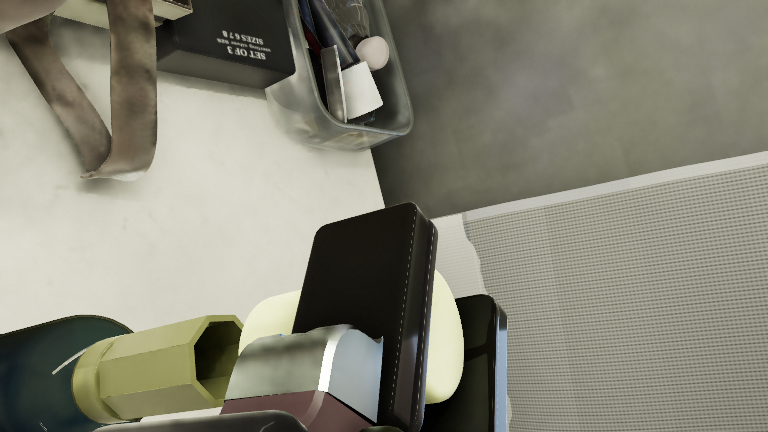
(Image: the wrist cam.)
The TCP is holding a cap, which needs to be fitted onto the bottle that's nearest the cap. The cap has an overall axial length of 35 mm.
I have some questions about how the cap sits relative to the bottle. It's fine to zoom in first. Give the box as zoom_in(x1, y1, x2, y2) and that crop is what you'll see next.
zoom_in(90, 32, 490, 432)
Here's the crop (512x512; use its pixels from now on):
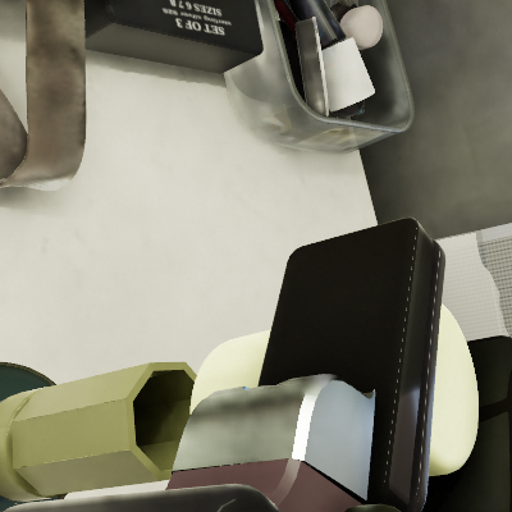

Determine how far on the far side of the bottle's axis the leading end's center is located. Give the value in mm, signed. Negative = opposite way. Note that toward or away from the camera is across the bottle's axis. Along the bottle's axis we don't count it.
-2

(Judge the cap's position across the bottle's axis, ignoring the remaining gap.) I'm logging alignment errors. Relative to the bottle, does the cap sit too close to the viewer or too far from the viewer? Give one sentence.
It sits too close to the viewer.
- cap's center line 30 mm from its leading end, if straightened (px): [406, 389]
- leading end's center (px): [242, 417]

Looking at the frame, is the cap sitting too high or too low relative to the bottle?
Too low

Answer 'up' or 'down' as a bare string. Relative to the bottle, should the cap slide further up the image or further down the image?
up
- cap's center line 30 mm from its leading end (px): [411, 386]

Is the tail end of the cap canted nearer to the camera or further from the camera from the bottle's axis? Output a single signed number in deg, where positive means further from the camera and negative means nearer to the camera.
3

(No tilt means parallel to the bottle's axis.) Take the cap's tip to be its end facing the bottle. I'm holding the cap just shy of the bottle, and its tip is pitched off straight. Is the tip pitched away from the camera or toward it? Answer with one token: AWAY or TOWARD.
TOWARD
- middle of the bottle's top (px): [173, 419]
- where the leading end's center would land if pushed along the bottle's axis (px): [163, 431]
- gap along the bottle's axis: 18 mm
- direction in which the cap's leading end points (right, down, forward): [-0.86, 0.25, 0.45]
